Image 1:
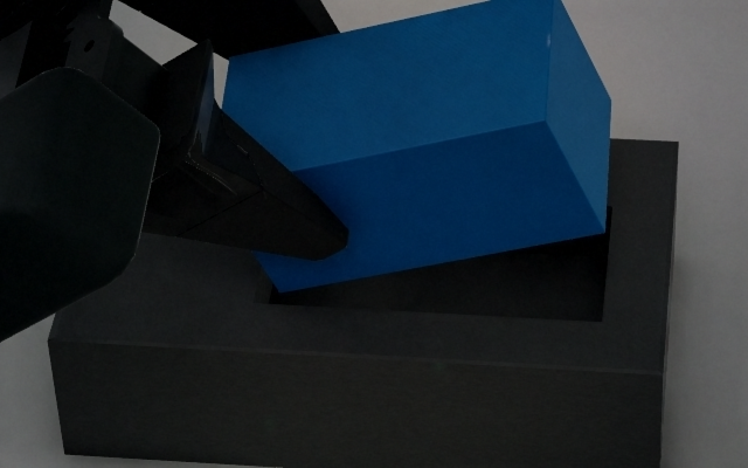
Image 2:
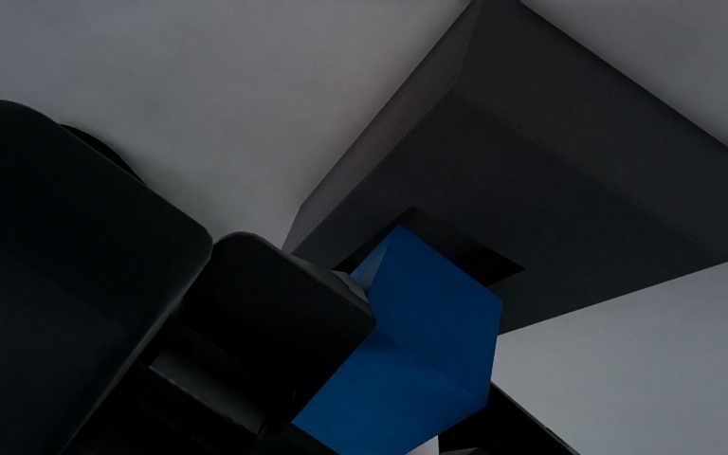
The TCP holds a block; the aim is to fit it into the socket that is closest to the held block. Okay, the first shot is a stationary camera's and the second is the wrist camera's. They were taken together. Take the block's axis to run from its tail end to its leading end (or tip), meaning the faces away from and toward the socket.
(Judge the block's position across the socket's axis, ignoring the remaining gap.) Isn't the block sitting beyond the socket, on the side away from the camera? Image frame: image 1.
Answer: No
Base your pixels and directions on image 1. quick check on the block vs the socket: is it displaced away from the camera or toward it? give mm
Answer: toward the camera, 2.7 mm
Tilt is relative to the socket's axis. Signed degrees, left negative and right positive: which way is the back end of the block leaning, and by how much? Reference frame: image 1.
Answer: -20°
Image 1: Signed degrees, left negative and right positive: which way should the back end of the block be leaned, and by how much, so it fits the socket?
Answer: +20°
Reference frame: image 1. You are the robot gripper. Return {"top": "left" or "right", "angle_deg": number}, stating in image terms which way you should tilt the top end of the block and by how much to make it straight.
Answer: {"top": "right", "angle_deg": 20}
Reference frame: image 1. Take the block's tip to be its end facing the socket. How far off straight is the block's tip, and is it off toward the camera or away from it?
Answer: 8°, away from the camera
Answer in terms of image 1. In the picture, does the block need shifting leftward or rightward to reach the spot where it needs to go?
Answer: It needs shifting leftward.
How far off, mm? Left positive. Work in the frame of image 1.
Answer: -2.8 mm
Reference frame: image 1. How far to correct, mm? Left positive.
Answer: 2.8 mm
